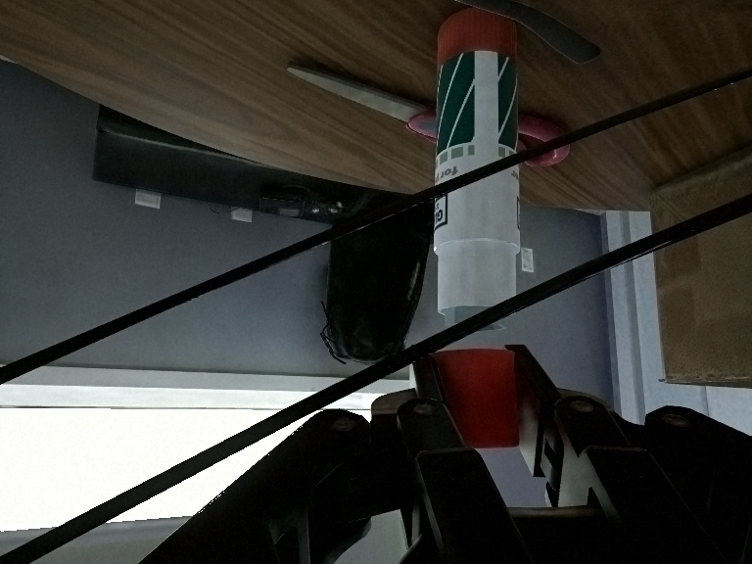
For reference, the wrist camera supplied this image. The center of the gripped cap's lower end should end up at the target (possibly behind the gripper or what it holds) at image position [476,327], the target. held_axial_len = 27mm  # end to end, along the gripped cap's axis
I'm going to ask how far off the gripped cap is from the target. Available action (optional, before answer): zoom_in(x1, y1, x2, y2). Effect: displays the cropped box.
zoom_in(340, 260, 560, 480)
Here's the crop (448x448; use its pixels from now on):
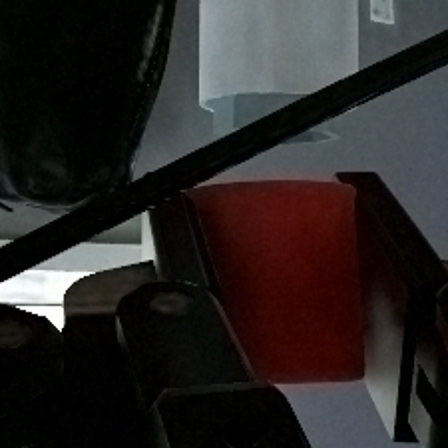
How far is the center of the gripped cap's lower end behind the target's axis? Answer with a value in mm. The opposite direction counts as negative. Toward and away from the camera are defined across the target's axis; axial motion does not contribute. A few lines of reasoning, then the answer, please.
Leading end at [264, 192], target at [277, 136]
Gap along the axis ≈ 8.2 mm
Pushed straight on, it lands at [264, 136]
Its miss has a component of 0.4 px away from the viewer
Scale that way ≈ 0.93 px/mm
Offset = 0.4 / 0.93 = 0.4 mm
Answer: 0.4
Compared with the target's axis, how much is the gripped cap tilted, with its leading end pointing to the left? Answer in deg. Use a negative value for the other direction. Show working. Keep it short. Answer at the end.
Leading end at [264, 192]
20 mm back along its center line: [272, 332]
If it were straight, that would be at [263, 332]
The difference has a component of 9.0 px to the right
At about 7.09 px/mm, that's 9.0 / 7.09 = 1.3 mm
Its back end leans asin(1.3 / 20) = 4° that way, so its leading end points to the left
Answer: 4
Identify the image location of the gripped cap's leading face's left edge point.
[175, 195]
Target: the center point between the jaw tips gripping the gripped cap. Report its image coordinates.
[255, 233]
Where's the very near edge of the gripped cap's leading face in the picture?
[263, 180]
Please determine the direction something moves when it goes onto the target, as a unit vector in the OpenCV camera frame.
[0.04, -0.98, 0.21]
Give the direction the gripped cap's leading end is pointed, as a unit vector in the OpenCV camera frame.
[-0.01, -0.97, 0.26]
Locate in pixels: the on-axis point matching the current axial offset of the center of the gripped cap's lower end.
[277, 192]
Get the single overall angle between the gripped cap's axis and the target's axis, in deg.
4
